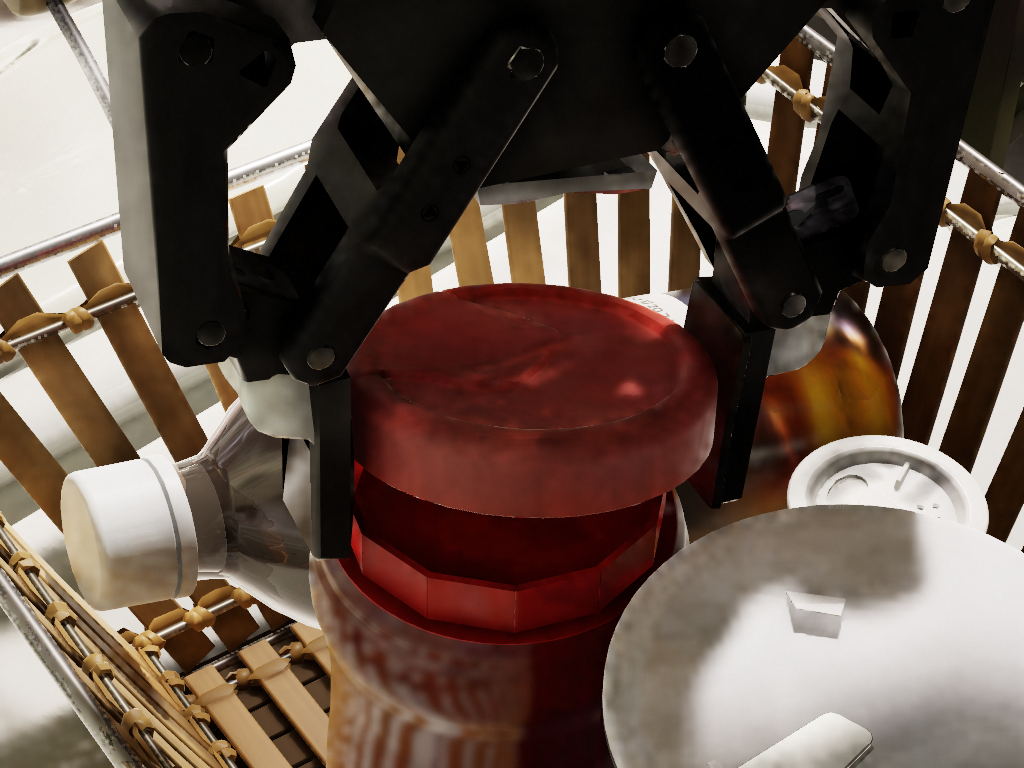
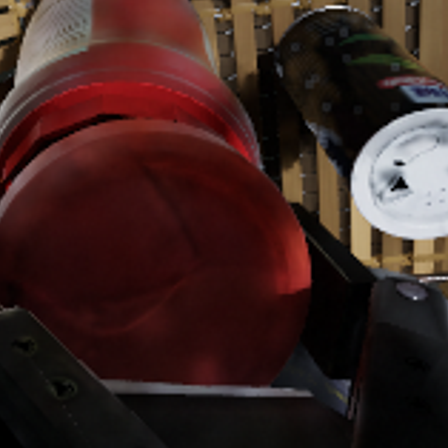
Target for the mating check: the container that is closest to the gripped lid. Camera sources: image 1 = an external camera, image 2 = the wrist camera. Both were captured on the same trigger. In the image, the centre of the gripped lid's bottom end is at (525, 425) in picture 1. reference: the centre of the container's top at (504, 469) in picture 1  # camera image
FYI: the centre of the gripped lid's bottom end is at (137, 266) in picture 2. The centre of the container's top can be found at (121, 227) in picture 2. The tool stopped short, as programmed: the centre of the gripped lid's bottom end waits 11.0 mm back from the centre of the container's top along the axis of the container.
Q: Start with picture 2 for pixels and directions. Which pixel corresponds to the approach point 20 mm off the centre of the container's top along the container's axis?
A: (124, 287)
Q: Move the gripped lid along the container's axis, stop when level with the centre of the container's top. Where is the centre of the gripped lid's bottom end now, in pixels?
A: (135, 234)
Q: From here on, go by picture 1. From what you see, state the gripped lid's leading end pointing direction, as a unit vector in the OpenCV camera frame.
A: [-0.03, 0.89, 0.45]
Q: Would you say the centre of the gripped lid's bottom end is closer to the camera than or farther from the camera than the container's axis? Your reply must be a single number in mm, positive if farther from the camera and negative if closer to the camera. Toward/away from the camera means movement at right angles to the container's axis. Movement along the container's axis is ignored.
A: -0.2
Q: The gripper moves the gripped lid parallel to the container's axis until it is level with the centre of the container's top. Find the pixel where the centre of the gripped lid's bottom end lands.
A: (524, 470)
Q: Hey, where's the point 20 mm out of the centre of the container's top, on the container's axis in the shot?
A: (506, 385)
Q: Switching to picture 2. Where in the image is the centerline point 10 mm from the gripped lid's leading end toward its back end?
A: (146, 288)
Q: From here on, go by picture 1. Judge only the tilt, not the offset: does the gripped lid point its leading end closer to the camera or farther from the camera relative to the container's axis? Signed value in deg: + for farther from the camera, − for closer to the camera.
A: -15
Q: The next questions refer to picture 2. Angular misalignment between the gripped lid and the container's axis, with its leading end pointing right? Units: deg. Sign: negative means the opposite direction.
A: -8
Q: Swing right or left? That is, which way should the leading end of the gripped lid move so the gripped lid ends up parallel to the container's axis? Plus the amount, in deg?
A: right, 8°
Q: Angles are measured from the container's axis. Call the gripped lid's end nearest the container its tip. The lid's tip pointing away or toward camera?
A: away
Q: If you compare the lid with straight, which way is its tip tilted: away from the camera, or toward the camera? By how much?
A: Away from the camera, 13 degrees
